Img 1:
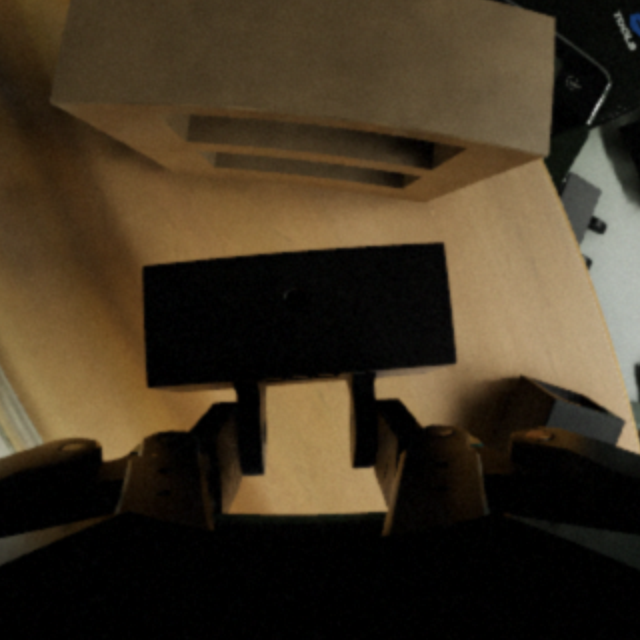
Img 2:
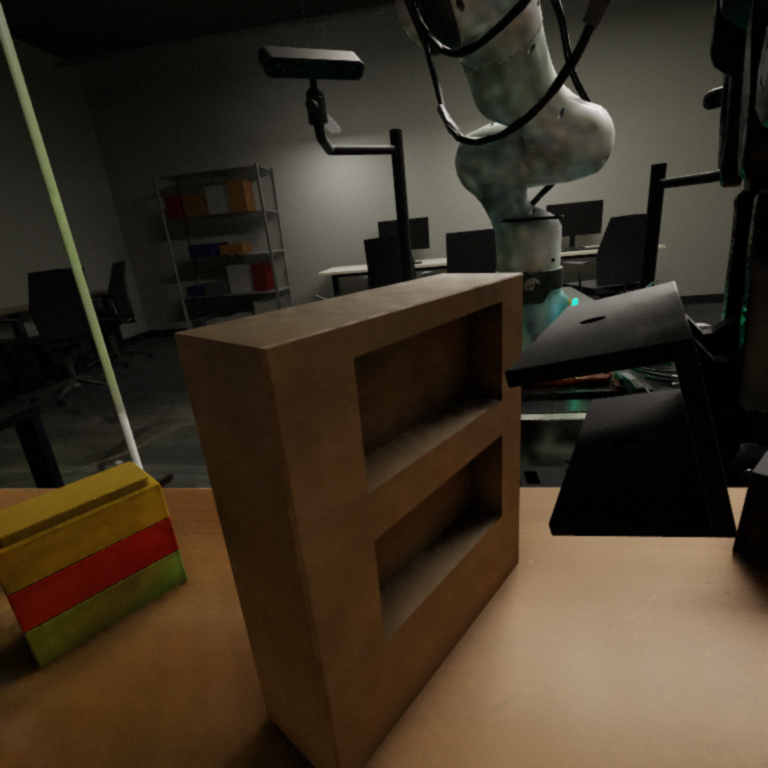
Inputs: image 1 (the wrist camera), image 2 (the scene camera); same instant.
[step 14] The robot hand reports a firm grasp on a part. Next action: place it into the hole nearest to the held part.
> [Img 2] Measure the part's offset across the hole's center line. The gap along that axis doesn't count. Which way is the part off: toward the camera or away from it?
Toward the camera, 1.1 mm.
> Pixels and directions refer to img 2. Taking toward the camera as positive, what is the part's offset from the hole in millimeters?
1.1 mm
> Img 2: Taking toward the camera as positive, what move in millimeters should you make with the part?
-1.1 mm
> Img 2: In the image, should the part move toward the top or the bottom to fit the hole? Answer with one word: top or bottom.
bottom
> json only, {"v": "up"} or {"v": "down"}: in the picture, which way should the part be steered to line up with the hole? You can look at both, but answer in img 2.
{"v": "down"}
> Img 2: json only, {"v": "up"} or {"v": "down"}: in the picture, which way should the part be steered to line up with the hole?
{"v": "down"}
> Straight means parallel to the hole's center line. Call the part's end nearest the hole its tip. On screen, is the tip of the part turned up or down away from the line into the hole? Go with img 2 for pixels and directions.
down
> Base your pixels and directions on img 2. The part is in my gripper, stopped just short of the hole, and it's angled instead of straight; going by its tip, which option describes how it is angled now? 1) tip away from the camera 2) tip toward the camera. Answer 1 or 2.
2
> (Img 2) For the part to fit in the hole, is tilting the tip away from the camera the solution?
Yes
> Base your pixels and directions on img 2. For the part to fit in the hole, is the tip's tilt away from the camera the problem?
No
